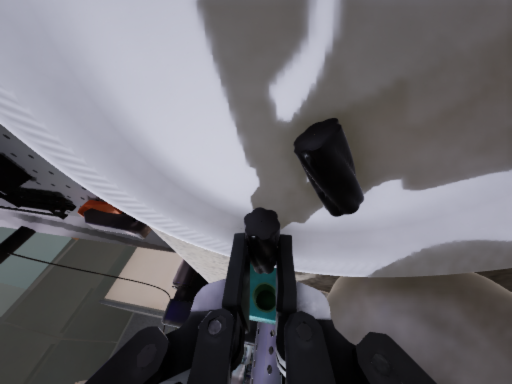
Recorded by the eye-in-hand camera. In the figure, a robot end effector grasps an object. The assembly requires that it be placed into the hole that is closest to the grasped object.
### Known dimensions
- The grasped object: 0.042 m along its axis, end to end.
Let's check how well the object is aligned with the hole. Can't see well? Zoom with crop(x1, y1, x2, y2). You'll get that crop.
crop(180, 210, 330, 360)
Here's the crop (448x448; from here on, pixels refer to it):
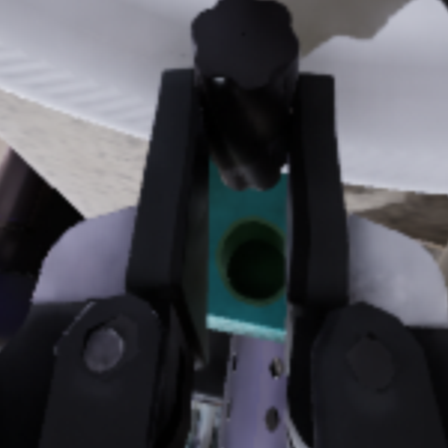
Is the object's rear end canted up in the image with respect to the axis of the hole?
yes
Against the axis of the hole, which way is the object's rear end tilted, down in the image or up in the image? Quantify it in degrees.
up, 2°
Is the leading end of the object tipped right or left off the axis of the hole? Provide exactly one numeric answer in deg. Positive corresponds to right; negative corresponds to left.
-1
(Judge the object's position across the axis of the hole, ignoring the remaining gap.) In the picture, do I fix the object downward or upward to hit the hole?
Fix it downward in the picture.
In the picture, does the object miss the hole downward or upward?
It misses upward in the picture.
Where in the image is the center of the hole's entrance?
(255, 258)
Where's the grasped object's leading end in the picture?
(249, 153)
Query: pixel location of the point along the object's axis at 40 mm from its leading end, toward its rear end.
(237, 40)
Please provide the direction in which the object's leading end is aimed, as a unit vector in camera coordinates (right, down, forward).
[0.07, 0.69, 0.72]
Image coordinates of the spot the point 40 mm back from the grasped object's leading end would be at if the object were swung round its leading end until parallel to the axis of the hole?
(234, 47)
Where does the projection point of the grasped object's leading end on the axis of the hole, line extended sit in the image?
(246, 206)
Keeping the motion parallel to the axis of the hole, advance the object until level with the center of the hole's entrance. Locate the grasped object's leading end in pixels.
(258, 216)
